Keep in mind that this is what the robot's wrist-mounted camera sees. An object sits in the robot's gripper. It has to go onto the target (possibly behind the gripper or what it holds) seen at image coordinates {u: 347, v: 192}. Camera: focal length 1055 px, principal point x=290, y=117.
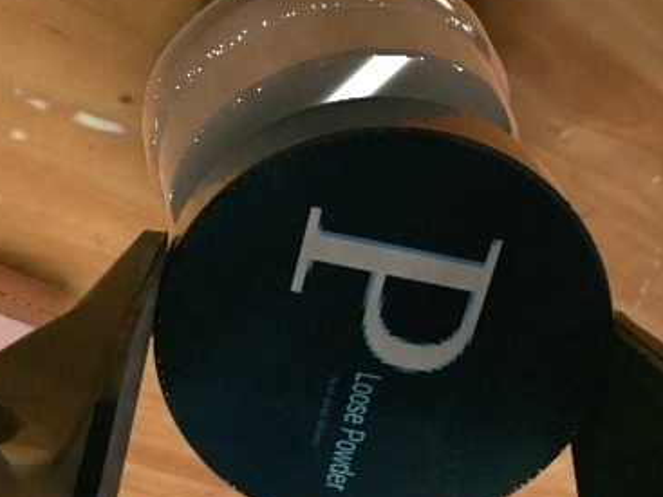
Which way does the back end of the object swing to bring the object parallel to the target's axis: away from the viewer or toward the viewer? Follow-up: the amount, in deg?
Away, 27°
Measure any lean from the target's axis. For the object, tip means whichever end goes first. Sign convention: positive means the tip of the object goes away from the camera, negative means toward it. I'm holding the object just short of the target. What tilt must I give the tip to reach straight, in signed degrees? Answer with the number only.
-27
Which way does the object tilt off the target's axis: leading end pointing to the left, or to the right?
Right
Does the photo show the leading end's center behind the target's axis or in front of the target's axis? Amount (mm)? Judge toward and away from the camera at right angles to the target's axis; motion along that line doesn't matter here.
Behind, 5.2 mm
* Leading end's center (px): x=374, y=297
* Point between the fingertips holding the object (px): x=391, y=260
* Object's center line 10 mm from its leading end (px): x=381, y=331
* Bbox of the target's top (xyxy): [169, 54, 520, 302]
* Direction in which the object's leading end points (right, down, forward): [-0.01, -0.32, 0.95]
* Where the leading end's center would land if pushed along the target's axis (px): x=348, y=213
